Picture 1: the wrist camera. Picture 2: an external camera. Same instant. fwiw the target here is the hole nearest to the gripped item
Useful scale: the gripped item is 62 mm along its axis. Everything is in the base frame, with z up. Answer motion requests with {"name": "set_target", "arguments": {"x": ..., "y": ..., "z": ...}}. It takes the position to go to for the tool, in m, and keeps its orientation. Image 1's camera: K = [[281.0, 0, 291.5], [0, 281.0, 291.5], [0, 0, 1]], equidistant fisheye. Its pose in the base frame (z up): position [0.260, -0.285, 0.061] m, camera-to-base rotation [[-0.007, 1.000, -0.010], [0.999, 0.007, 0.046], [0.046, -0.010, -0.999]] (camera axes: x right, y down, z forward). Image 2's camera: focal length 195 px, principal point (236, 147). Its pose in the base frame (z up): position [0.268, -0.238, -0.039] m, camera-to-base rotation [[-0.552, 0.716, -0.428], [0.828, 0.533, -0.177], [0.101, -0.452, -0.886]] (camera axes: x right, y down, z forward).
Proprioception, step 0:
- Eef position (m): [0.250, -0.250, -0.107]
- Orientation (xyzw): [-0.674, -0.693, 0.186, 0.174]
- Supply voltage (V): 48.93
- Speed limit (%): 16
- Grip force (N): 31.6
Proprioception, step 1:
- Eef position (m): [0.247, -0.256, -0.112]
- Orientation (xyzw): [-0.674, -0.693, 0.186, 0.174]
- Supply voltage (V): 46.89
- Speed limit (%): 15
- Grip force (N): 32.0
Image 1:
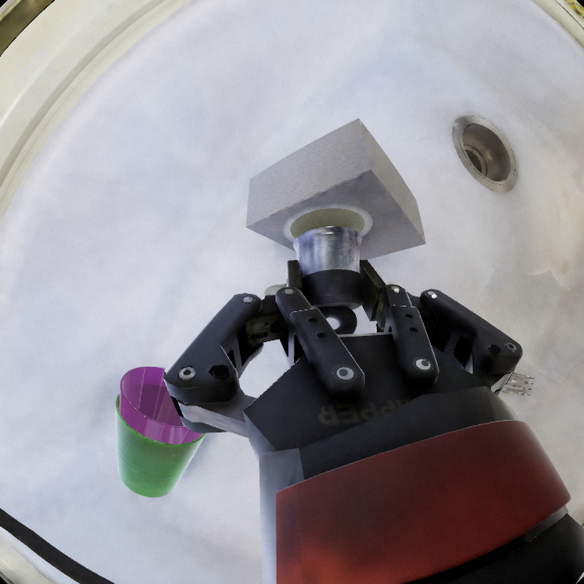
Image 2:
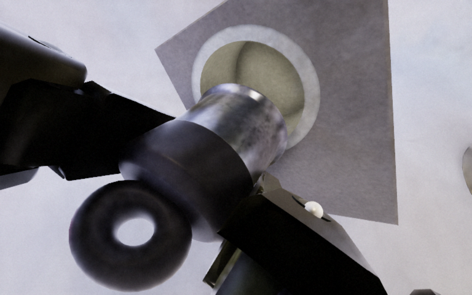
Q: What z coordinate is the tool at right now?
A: -0.112

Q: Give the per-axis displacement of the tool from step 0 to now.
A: [-0.003, -0.006, -0.005]
